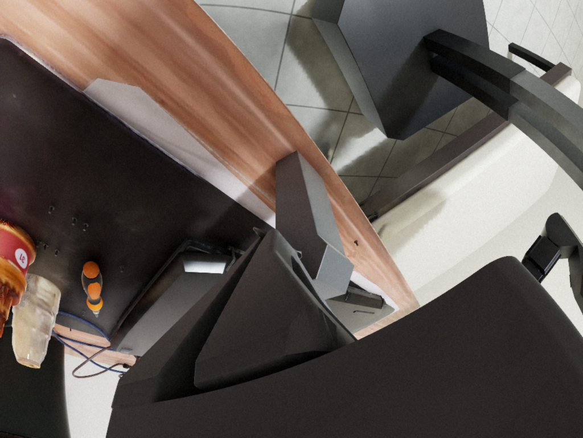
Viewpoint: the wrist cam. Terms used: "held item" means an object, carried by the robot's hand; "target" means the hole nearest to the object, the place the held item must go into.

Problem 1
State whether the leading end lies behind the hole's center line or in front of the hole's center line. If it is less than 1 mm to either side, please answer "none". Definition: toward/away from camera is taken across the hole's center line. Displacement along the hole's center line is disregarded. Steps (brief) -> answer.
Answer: Leading end at (293, 254), hole at (297, 255)
Gap along the axis ≈ 5.7 mm
Pushed straight in, it lands at (300, 258)
Its miss has a component of 4.1 px toward the viewer
Scale that way ≈ 1.67 px/mm
Offset = 4.1 / 1.67 = 2.5 mm
Answer: in front
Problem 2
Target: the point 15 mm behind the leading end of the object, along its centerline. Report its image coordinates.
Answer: (274, 241)
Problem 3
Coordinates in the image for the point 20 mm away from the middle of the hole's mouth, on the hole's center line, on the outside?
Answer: (271, 240)
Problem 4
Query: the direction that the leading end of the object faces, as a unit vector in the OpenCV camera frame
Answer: [0.54, 0.45, 0.71]
